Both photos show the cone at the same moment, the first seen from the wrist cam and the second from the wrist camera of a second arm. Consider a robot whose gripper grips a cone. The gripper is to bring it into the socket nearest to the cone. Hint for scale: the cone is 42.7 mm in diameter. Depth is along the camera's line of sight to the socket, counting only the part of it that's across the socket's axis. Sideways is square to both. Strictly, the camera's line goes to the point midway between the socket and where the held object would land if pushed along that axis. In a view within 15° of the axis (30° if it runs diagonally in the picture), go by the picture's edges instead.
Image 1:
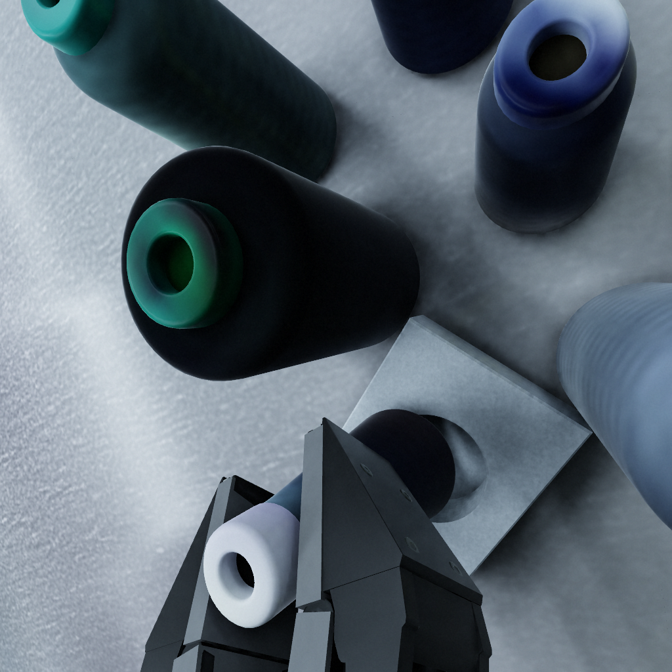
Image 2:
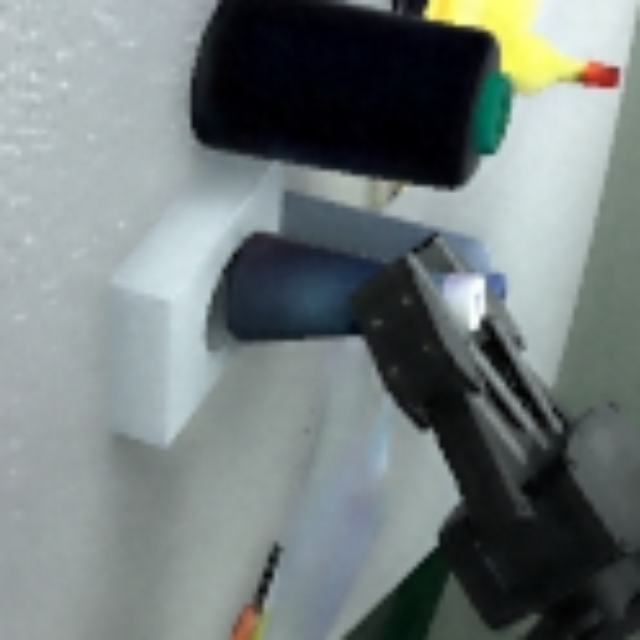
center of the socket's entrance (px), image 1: (428, 468)
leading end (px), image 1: (401, 463)
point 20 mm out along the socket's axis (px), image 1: (417, 491)
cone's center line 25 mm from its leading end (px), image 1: (374, 481)
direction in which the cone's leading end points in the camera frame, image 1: [0.50, 0.03, 0.87]
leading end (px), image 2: (245, 286)
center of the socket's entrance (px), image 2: (230, 298)
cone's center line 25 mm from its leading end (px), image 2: (307, 292)
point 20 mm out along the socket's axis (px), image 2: (278, 311)
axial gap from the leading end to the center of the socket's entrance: 7.1 mm
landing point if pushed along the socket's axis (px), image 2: (229, 281)
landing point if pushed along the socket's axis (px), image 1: (405, 456)
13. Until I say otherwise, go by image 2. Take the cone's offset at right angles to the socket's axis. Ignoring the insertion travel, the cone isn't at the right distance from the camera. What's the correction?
Move it farther from the camera.
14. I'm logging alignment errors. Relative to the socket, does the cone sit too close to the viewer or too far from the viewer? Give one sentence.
It sits too close to the viewer.
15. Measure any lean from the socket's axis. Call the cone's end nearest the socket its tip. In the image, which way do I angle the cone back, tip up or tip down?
Tip up
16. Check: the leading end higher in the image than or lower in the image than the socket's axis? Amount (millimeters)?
5.9 mm higher
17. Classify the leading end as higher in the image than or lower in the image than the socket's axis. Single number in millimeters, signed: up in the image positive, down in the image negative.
+5.9
